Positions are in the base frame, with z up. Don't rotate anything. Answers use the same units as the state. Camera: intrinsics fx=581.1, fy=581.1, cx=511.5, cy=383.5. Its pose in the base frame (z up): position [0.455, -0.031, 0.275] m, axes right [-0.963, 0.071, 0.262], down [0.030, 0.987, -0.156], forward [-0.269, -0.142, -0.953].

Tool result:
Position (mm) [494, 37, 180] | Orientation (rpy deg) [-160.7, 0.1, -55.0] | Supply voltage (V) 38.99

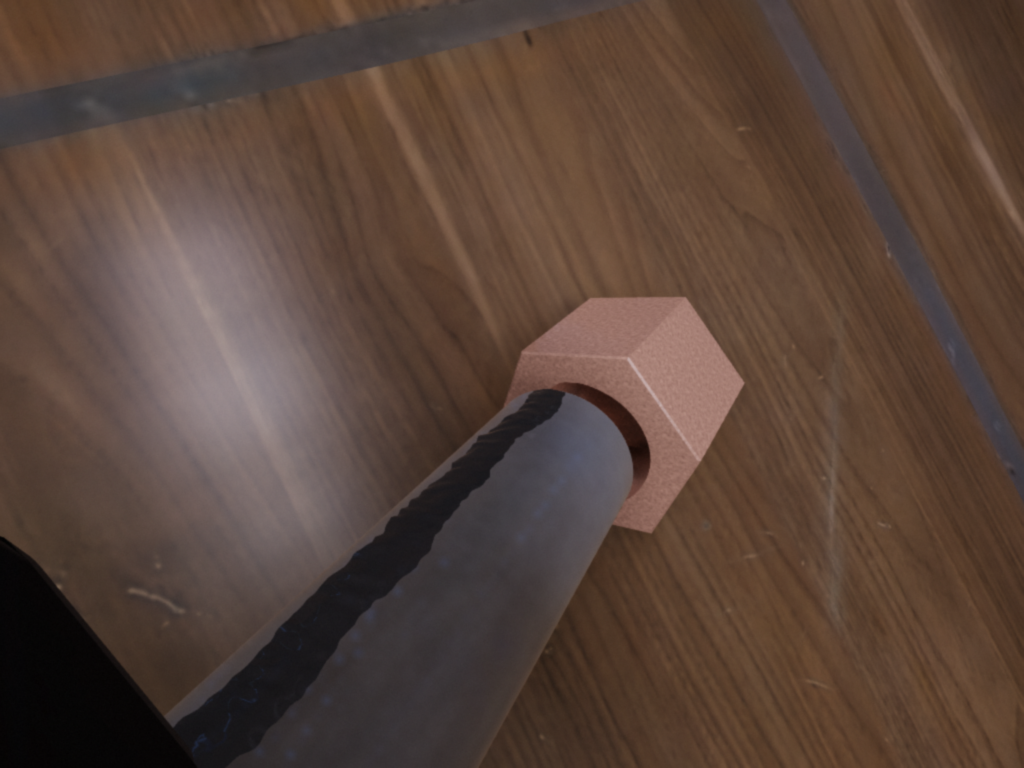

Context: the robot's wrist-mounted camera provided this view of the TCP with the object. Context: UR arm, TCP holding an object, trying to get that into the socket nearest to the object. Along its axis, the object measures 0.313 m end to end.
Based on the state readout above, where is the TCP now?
[494, 37, 180]
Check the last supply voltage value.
38.99 V
